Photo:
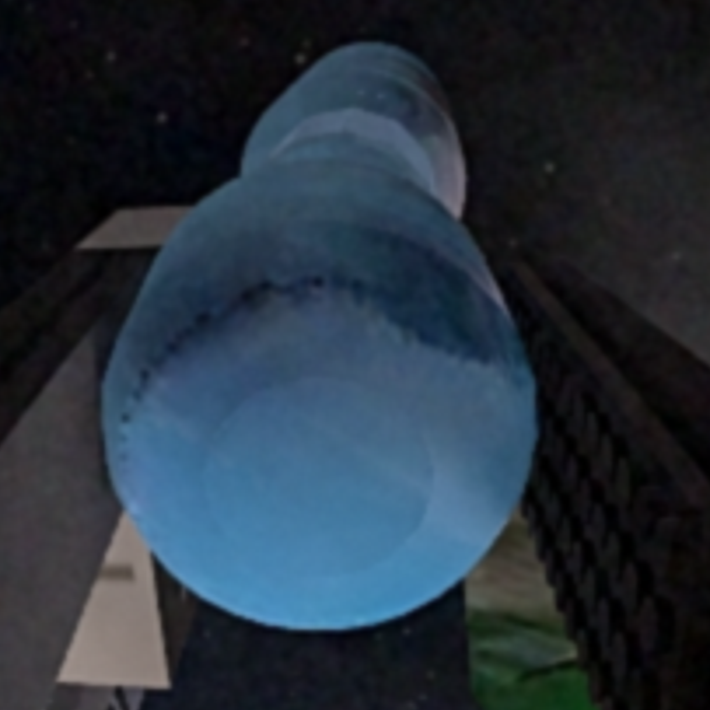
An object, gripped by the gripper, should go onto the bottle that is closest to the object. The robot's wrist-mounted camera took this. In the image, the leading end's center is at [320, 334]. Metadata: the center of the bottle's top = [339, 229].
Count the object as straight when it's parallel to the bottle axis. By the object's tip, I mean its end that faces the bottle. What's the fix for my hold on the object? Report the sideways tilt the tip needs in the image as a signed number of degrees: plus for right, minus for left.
5°
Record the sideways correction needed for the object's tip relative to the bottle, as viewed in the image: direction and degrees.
Right, 5°
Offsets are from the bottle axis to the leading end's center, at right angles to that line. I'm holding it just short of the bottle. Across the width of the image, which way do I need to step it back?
To the left.
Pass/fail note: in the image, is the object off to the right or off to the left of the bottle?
Off to the right
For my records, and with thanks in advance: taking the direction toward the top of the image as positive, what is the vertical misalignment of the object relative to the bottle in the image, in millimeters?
+3.8 mm
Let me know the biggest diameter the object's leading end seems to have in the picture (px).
355 px
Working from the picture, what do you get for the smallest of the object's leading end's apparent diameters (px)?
329 px
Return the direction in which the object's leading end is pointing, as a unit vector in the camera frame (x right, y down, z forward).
[0.00, -0.50, 0.86]
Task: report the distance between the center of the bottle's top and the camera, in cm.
17.0 cm
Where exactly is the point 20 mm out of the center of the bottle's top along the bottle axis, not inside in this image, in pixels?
[329, 262]
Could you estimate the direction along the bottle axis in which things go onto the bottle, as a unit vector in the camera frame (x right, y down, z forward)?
[0.08, -0.49, 0.87]
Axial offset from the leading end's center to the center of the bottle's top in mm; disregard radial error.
Unclear from nearly end-on: probably 58 to 76 mm. A look from the side would settle it.
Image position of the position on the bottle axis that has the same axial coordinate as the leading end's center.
[300, 366]
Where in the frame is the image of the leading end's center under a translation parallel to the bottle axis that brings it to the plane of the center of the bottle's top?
[353, 207]
